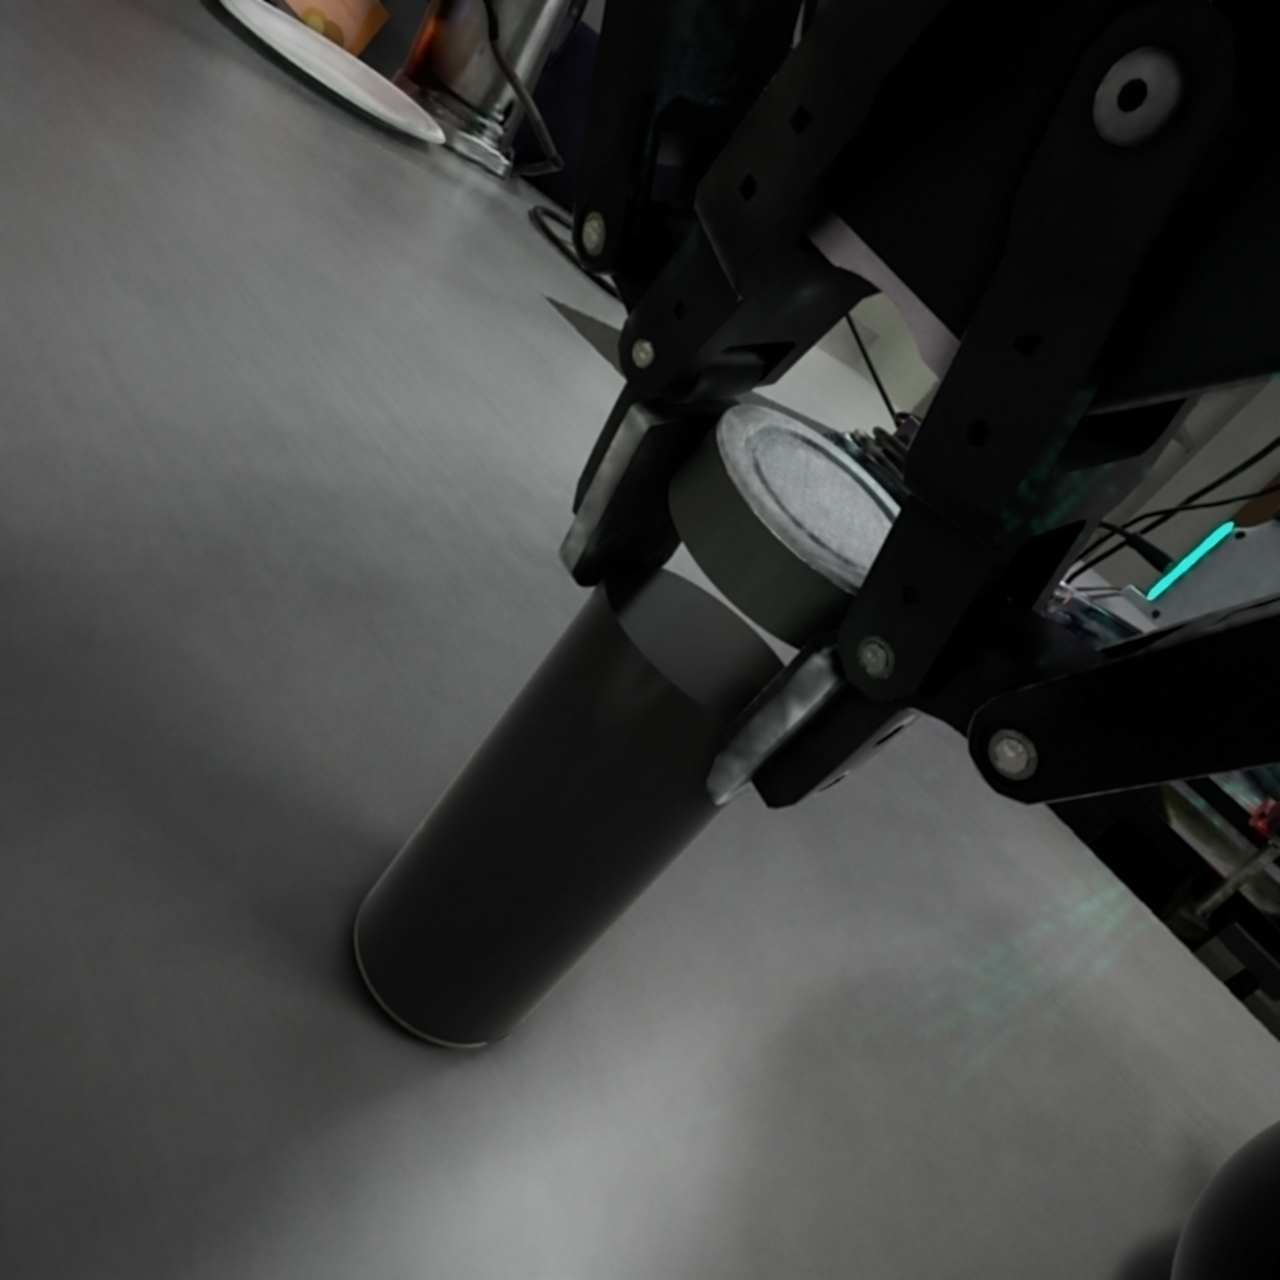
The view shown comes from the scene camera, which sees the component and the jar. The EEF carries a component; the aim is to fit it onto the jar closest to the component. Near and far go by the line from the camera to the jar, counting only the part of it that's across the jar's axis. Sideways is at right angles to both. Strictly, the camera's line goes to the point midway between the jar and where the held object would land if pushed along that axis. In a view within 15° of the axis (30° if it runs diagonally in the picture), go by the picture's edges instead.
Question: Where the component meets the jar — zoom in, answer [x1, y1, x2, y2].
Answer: [490, 360, 1000, 870]
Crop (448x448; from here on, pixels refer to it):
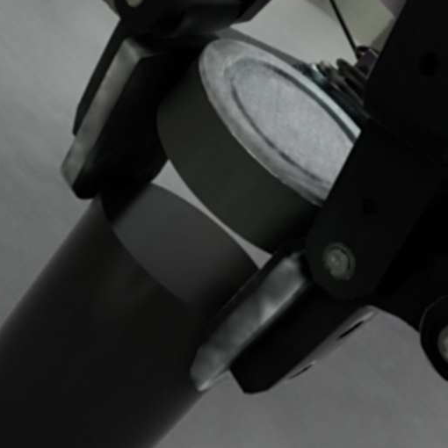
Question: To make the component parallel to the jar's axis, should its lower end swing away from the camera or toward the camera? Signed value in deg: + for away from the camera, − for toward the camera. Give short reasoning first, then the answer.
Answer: Lower end at (251, 173)
10 mm back along its center line: (289, 134)
If it were straight, that would be at (288, 129)
The difference has a component of 2.1 px toward the camera
At about 1.15 px/mm, that's 2.1 / 1.15 = 1.8 mm
Its top leans asin(1.8 / 10) = 10° that way, so its lower end points away from the camera
Answer: -10
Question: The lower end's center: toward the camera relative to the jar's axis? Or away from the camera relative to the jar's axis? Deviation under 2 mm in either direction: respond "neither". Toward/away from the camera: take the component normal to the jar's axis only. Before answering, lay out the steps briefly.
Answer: Lower end at (251, 173), jar at (192, 248)
Gap along the axis ≈ 17.9 mm
Pushed straight on, it lands at (191, 246)
Its miss has a component of 1.0 px away from the camera
Scale that way ≈ 2.0 px/mm
Offset = 1.0 / 2.0 = 0.5 mm
Answer: neither
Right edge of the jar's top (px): (277, 319)
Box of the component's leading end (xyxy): [157, 92, 340, 265]
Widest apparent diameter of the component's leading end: 230 px
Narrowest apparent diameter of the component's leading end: 100 px
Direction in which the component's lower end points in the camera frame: [-0.54, 0.62, 0.57]
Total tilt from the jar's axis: 11°
